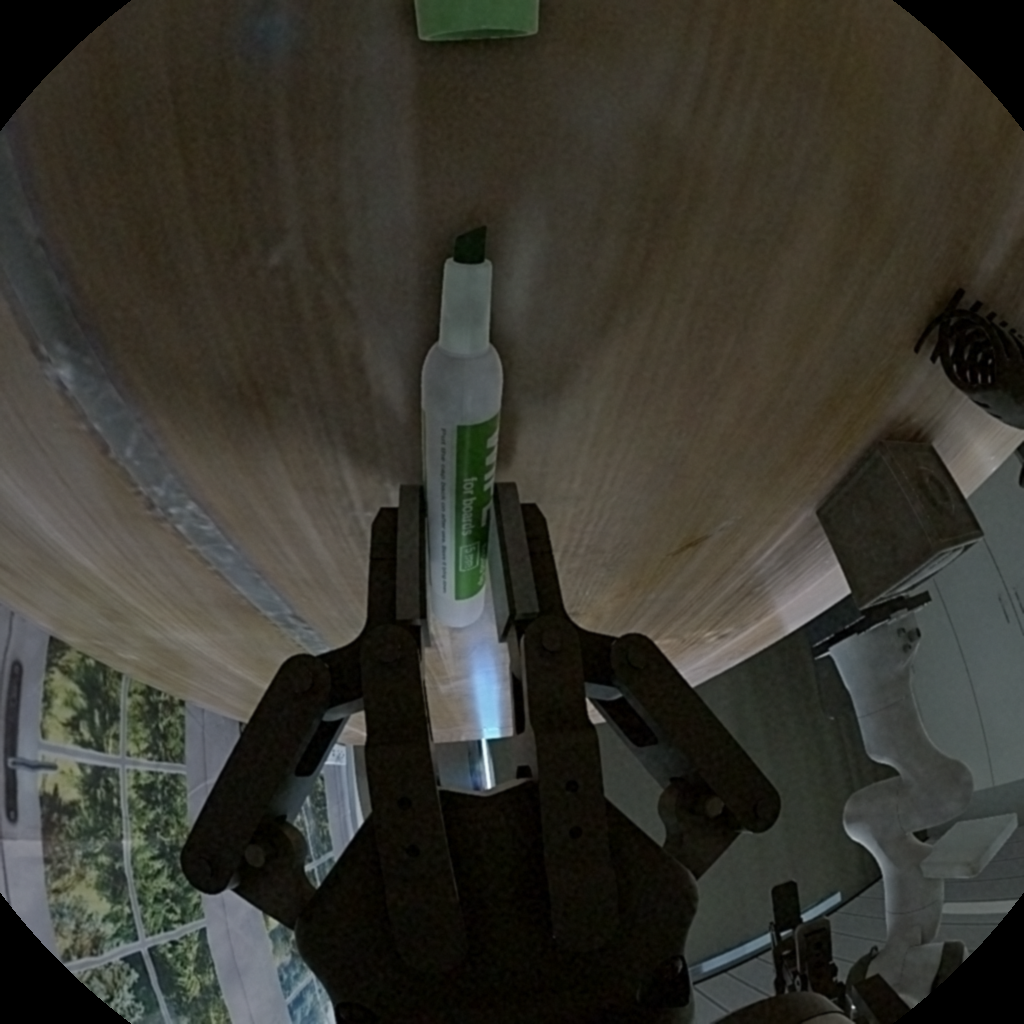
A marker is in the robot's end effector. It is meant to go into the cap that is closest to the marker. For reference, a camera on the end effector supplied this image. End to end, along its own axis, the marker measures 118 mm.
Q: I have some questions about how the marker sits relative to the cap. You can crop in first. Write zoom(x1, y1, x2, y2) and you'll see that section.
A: zoom(90, 0, 620, 530)
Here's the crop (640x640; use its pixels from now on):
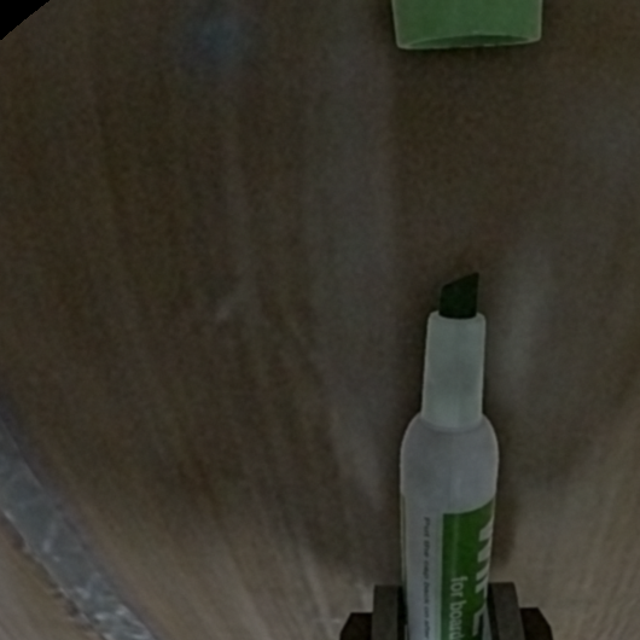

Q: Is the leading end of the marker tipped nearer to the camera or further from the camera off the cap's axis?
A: Further

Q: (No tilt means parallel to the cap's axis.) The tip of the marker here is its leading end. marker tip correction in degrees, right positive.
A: -8

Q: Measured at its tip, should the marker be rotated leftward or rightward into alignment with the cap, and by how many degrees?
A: Leftward, 8°

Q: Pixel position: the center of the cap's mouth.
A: (469, 41)

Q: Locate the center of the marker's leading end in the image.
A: (467, 271)

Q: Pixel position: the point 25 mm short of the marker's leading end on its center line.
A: (456, 426)

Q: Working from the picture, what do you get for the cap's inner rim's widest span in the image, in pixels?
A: 123

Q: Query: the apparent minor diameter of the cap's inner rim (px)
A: 11

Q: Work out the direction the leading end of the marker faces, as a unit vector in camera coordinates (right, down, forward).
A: [0.10, -0.67, -0.74]

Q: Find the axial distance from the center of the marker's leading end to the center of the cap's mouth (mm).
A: 32

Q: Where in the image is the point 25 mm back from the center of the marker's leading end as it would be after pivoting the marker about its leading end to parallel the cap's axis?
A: (477, 415)

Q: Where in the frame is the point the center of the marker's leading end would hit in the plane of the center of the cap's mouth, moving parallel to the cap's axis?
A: (453, 43)
